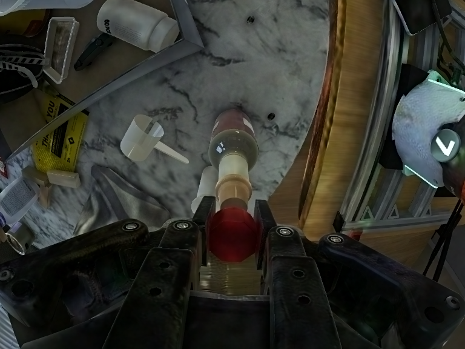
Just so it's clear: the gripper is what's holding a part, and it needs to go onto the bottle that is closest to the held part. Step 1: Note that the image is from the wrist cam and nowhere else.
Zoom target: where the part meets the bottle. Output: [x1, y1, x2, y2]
[170, 150, 310, 290]
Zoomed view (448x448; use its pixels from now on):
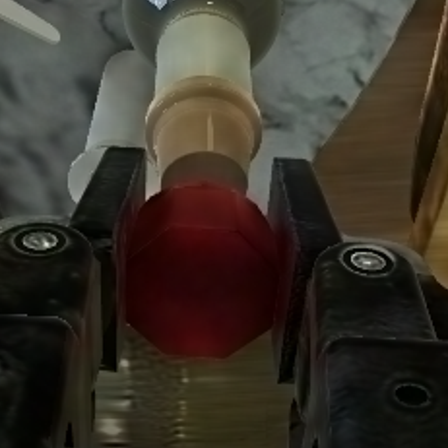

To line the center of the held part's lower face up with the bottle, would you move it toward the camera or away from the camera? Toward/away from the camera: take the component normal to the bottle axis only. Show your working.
Leading end at (200, 246), bottle at (203, 187)
Gap along the axis ≈ 26.5 mm
Pushed straight on, it lands at (199, 152)
Its miss has a component of 34.9 px toward the camera
Scale that way ≈ 4.03 px/mm
Offset = 34.9 / 4.03 = 8.7 mm
=> Away

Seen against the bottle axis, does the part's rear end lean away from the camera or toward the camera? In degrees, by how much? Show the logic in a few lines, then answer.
If it were straight, the part would be seen about 44° from end-on
It's seen about 30° from end-on
Its rear end leans 44 - 30 = 14° toward the camera, so its leading end points away from the camera
=> Toward, 14°

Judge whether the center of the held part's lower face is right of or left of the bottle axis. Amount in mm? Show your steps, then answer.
Leading end at (200, 246), bottle at (203, 187)
Gap along the axis ≈ 26.5 mm
Pushed straight on, it lands at (199, 152)
Its miss has a component of 3.8 px left
Scale that way ≈ 5.08 px/mm
Offset = 3.8 / 5.08 = 0.7 mm
=> Left, 0.7 mm

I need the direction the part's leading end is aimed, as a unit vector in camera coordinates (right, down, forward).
[0.02, -0.27, 0.96]

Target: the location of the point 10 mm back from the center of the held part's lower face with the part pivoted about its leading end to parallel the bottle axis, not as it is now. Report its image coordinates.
(200, 291)

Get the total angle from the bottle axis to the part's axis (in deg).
14°
